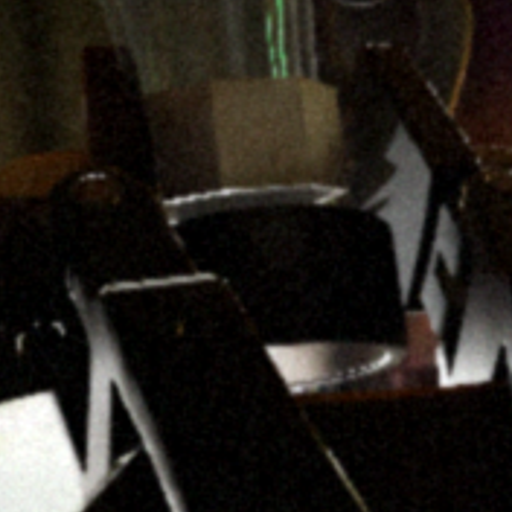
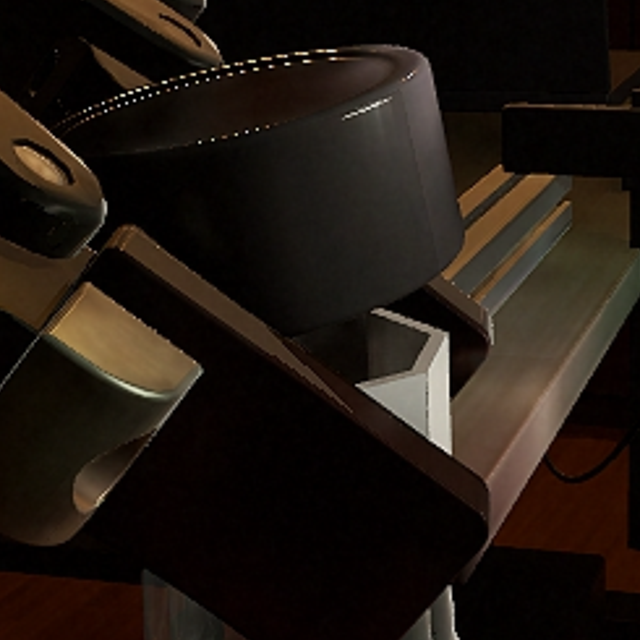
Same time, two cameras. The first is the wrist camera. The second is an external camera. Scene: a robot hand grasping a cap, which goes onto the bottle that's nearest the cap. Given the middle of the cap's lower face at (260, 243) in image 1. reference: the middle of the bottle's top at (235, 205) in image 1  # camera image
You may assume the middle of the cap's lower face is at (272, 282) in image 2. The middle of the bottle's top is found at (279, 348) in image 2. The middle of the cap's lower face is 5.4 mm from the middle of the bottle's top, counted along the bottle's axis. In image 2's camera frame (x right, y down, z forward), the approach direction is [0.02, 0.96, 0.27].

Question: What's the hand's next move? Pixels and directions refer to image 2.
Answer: Tilt the cap's rear end 11° to the right, pivoting on its leading end. Shift the cap 2.7 mm toward the viewer. Then slide it straight on.
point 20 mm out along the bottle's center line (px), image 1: (251, 356)
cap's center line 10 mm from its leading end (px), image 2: (245, 175)
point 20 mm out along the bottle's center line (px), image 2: (266, 125)
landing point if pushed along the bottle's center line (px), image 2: (276, 340)
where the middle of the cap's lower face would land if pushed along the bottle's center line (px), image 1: (255, 202)
